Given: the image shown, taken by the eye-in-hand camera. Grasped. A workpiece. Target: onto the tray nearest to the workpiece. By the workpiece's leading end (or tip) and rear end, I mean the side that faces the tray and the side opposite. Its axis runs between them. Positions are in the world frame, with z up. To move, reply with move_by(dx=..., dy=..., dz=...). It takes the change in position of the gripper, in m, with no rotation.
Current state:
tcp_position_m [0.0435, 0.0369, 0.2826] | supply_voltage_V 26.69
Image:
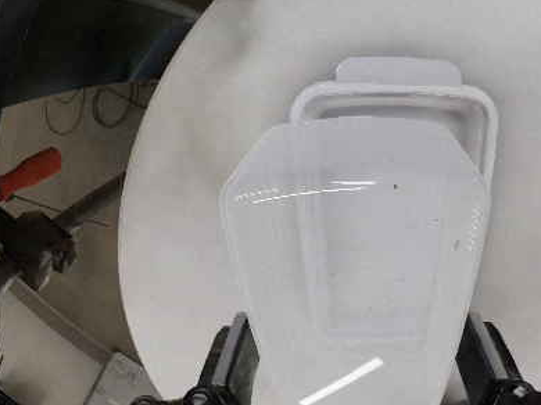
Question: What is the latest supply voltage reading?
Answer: 26.69 V
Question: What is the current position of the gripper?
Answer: [0.0435, 0.0369, 0.2826]
